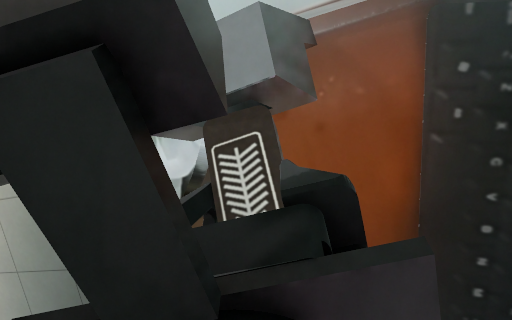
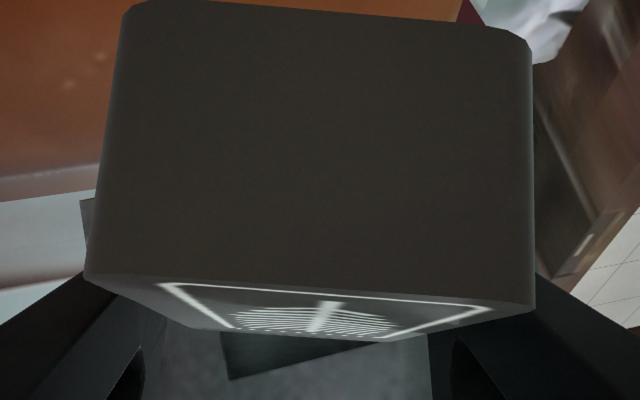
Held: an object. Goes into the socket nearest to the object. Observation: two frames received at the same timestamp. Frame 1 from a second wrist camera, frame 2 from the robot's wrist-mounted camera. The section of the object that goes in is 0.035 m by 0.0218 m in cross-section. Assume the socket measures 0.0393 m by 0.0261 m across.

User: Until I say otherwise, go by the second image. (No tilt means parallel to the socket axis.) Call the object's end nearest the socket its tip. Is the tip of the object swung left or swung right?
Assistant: It's swung right.
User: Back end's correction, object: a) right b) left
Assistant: a
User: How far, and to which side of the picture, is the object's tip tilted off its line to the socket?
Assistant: 2° to the right
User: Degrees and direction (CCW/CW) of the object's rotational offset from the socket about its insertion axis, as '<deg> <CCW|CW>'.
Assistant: 18 CW
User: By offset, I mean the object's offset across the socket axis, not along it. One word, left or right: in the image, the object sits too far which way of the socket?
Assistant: left
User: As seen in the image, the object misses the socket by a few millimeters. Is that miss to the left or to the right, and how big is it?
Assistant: To the left, 4.2 mm
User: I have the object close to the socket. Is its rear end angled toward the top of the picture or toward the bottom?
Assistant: Bottom
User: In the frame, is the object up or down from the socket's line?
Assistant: It's up from the line in the frame.
